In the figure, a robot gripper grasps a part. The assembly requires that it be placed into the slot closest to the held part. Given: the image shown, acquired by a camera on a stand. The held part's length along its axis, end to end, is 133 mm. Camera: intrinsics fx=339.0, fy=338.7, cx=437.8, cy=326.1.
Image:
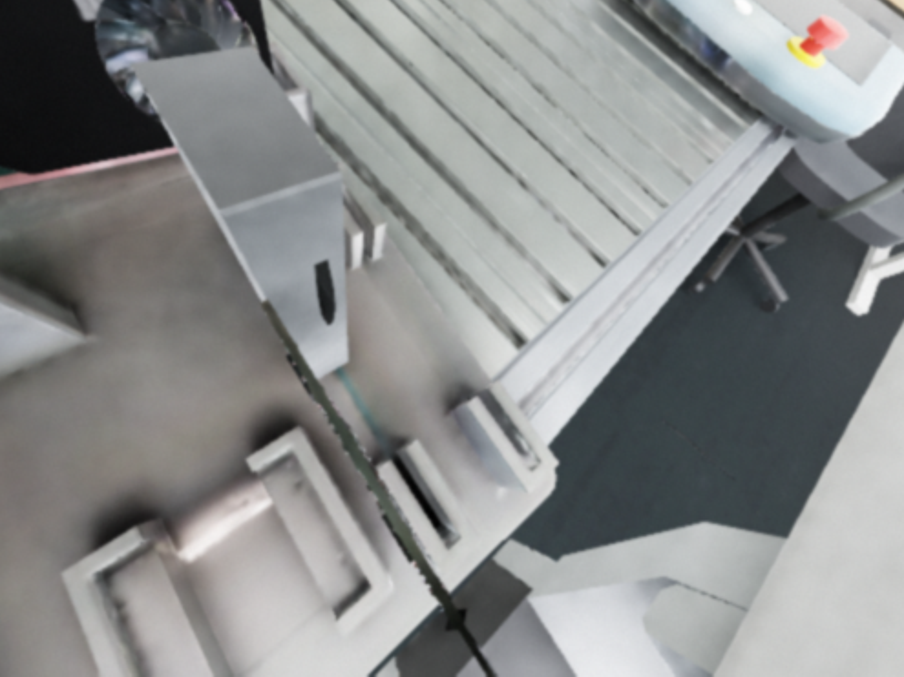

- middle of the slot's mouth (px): (326, 298)
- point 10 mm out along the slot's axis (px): (349, 333)
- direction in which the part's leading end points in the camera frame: [-0.57, -0.81, 0.17]
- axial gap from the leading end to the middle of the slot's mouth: 2 mm
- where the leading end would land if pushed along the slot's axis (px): (276, 325)
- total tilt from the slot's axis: 0 deg
